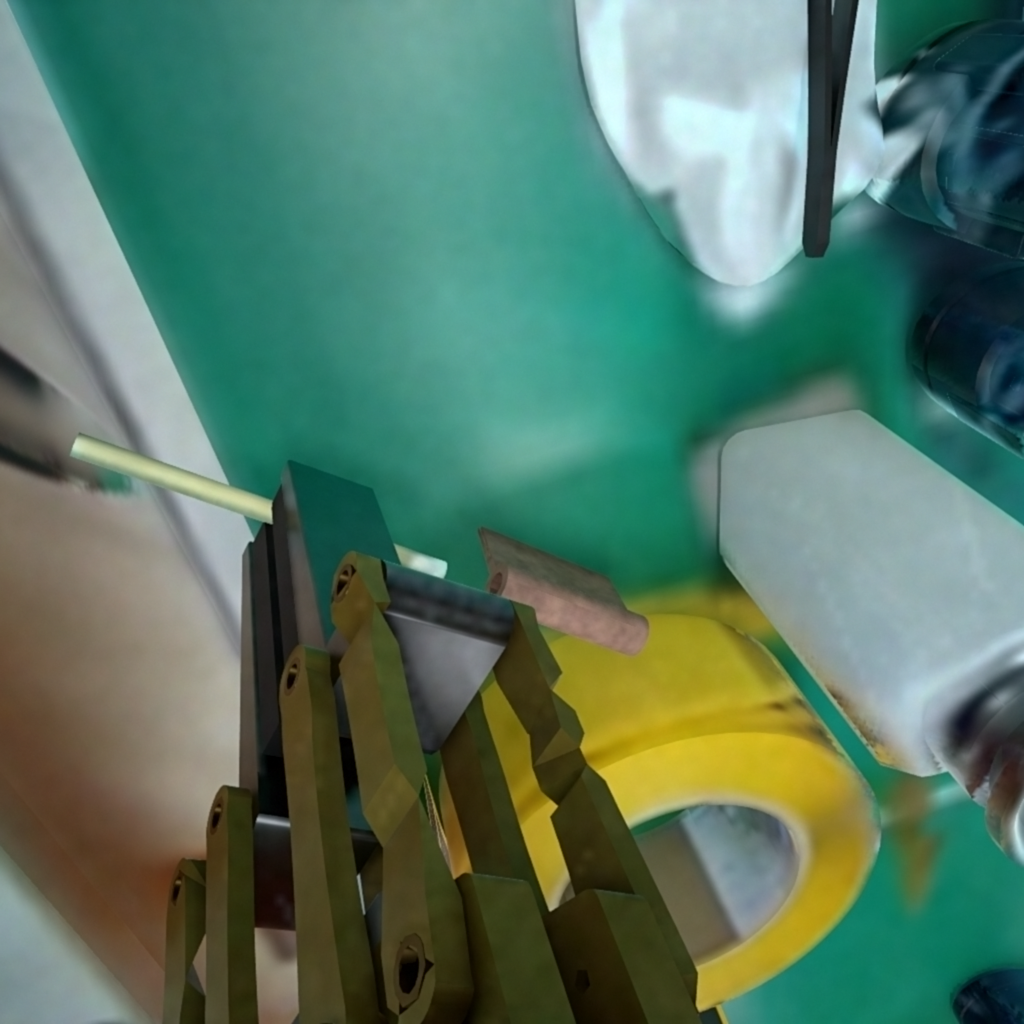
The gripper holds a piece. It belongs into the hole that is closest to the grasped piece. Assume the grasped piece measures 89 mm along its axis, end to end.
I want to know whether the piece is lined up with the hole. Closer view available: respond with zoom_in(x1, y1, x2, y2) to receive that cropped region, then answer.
zoom_in(360, 480, 540, 660)
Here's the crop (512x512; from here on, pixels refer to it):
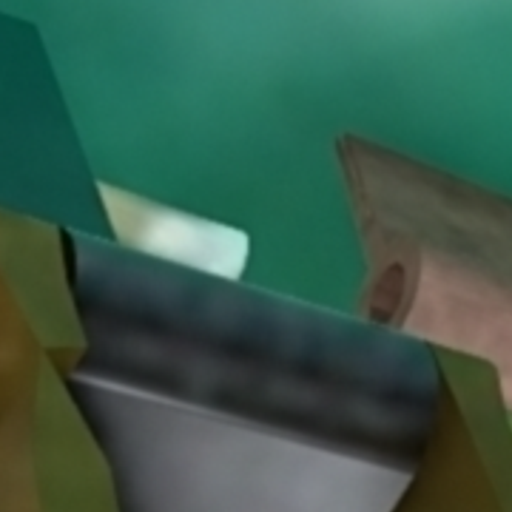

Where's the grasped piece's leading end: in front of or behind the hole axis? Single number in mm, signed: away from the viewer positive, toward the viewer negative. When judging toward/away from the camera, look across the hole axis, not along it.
2.6
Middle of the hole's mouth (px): x=387, y=294
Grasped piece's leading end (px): x=233, y=261
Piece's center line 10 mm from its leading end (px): x=132, y=226
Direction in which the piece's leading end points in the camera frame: [0.85, 0.33, 0.41]
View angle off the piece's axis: 69 deg
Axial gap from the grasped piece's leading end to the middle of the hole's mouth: 14.1 mm
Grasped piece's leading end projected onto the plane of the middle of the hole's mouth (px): x=368, y=311
